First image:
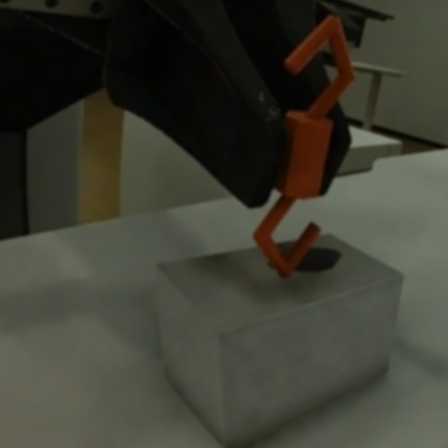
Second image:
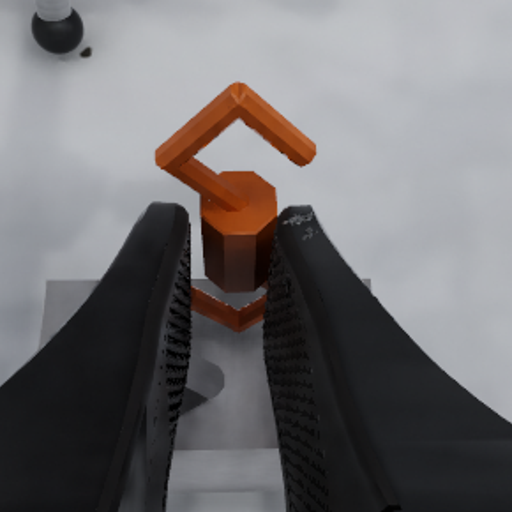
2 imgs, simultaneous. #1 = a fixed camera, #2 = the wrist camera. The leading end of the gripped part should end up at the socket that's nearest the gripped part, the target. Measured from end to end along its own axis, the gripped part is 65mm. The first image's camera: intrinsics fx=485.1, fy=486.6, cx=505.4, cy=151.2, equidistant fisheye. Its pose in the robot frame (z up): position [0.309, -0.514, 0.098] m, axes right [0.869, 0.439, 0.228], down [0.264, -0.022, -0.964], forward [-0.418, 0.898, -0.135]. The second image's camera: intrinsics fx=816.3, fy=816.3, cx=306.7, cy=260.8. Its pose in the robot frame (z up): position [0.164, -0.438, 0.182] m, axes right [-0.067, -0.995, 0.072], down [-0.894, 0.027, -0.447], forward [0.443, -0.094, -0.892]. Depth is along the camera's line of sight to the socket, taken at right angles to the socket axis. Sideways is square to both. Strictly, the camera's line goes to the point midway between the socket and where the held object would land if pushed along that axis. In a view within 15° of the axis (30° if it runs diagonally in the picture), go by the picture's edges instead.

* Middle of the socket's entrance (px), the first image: (306, 259)
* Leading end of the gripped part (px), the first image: (283, 276)
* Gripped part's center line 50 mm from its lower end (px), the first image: (317, 81)
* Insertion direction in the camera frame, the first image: [-0.23, 0.96, 0.13]
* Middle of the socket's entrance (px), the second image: (151, 381)
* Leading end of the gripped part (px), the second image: (238, 325)
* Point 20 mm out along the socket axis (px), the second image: (139, 342)
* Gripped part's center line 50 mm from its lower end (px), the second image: (238, 165)
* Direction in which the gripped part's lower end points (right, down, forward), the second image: [-0.07, 0.50, 0.86]
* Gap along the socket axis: 2.4 mm
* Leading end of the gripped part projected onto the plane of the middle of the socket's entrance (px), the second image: (238, 330)
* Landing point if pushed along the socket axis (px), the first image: (283, 284)
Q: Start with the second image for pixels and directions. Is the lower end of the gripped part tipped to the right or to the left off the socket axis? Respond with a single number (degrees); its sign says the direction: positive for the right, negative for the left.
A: -1
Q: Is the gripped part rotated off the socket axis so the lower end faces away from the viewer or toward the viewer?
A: Toward
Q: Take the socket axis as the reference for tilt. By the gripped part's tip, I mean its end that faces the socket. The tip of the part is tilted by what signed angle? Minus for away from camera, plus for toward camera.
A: +3°
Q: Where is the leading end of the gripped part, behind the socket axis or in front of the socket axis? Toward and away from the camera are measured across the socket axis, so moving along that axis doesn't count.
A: Behind
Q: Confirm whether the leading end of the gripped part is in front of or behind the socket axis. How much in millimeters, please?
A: Behind, 7.3 mm
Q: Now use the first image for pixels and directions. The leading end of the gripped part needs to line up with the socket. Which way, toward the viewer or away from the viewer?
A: Away
